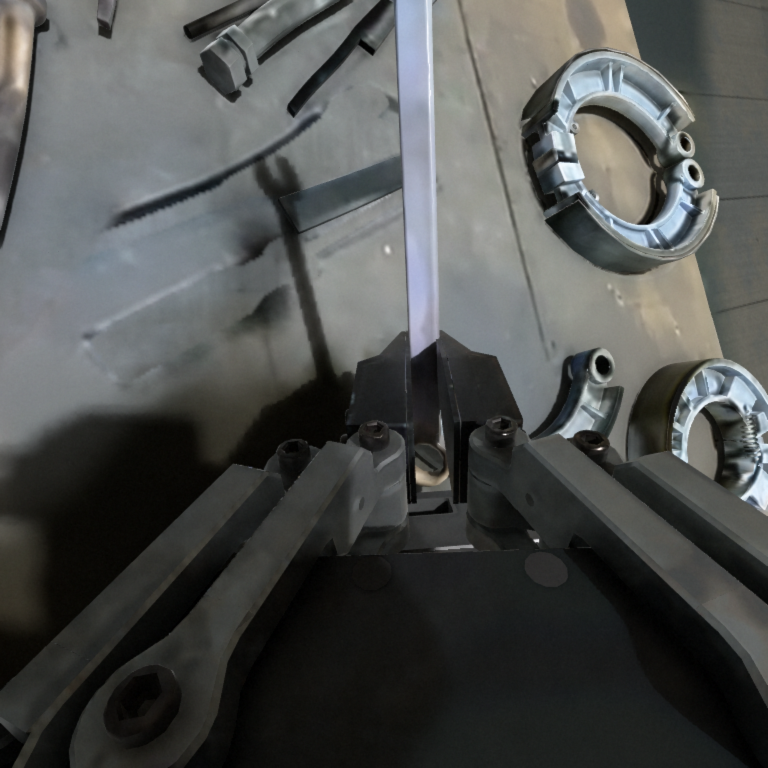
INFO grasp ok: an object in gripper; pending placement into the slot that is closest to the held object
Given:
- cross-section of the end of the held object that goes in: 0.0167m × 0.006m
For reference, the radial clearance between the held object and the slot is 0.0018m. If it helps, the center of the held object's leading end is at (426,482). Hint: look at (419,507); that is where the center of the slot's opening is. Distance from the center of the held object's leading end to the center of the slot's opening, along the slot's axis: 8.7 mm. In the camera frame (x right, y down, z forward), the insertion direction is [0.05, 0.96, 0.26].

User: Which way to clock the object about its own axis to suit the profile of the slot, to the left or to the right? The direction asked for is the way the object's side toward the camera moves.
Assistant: Right

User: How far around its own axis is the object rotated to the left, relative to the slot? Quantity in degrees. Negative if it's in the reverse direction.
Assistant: 21

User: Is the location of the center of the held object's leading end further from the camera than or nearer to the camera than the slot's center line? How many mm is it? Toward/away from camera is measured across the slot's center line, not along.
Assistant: 0 mm

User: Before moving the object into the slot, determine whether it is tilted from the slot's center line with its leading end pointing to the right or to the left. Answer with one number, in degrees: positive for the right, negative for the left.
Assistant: 0

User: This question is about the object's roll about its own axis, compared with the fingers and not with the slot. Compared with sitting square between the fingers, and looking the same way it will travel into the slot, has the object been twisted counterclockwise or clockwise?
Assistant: clockwise

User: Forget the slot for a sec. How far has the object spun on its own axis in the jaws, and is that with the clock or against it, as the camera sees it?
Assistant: 16 degrees with the clock

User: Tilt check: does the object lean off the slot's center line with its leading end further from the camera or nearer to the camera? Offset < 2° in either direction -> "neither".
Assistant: neither

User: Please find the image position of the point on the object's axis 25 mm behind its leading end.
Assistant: (424,406)

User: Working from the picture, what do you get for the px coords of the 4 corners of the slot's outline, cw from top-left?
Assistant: (386,501), (448,497), (454,512), (388,517)

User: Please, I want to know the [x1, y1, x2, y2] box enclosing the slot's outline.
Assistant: [386, 497, 454, 517]

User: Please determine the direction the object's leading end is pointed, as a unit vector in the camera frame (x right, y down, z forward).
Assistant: [0.05, 0.96, 0.28]

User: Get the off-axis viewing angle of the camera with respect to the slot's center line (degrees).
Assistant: 59

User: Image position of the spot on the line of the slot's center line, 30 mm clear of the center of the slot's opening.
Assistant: (415,417)

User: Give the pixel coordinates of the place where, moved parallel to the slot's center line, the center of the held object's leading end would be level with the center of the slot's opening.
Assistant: (427,507)

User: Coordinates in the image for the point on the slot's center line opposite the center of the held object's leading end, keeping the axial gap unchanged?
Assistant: (418,482)

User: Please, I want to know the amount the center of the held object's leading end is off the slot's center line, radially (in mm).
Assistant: 3
